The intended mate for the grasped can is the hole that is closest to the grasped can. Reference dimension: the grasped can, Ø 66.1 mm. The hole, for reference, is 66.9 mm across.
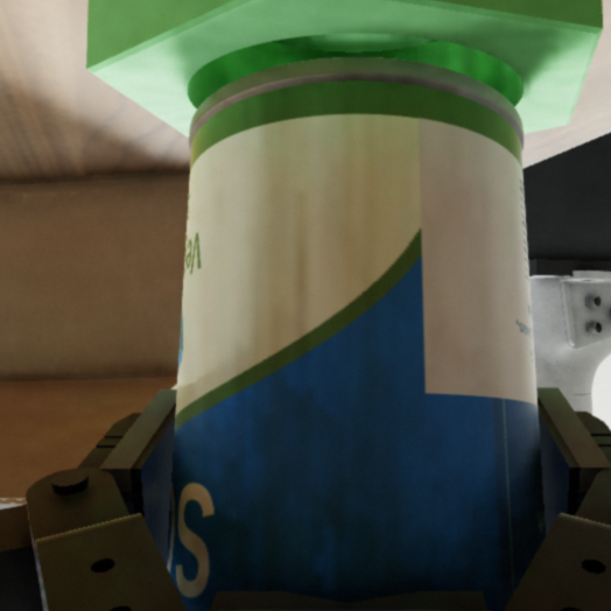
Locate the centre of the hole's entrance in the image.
x=355, y=102
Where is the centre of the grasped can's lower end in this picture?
x=356, y=145
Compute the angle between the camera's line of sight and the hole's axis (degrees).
71.6
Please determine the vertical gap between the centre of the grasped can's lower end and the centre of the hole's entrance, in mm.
9
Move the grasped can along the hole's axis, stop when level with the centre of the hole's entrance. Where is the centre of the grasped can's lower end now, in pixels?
x=356, y=102
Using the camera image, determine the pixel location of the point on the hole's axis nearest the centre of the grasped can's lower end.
x=355, y=145
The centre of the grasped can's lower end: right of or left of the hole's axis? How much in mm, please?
0 mm
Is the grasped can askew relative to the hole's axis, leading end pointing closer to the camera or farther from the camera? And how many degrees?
9.9° farther
